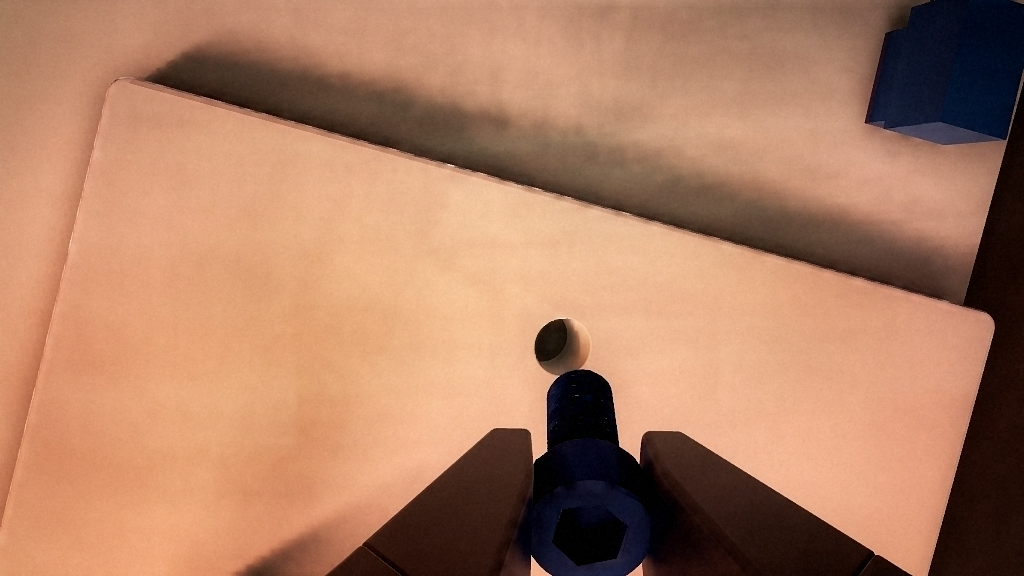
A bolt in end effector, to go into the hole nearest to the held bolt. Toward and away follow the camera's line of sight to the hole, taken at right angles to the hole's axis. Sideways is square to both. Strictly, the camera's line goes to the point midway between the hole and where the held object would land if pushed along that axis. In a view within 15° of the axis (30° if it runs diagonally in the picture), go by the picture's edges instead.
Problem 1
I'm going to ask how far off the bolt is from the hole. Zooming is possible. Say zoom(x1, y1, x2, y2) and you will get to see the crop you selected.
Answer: zoom(410, 236, 750, 576)
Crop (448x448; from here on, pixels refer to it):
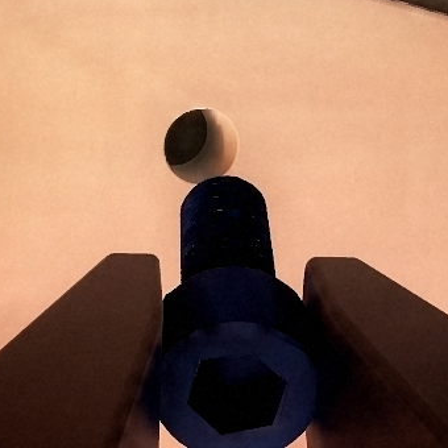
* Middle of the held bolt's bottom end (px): [223, 211]
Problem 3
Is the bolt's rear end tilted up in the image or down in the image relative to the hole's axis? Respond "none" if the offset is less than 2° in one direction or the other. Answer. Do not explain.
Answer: Down
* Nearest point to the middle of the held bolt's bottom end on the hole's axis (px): [299, 200]
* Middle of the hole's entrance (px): [201, 146]
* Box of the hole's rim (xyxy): [165, 109, 236, 182]
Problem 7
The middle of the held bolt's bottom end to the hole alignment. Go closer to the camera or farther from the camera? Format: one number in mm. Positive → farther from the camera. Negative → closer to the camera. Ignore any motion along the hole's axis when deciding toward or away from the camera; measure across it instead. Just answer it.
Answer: +5.9
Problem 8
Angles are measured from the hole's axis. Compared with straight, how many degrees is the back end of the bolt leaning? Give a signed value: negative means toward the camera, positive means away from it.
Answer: -2°
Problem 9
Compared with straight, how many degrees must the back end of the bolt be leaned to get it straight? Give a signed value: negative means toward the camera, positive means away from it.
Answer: +2°
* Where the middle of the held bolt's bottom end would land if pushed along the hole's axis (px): [140, 154]
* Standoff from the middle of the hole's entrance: 36.6 mm
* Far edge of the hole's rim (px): [231, 165]
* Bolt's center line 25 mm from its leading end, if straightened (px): [312, 273]
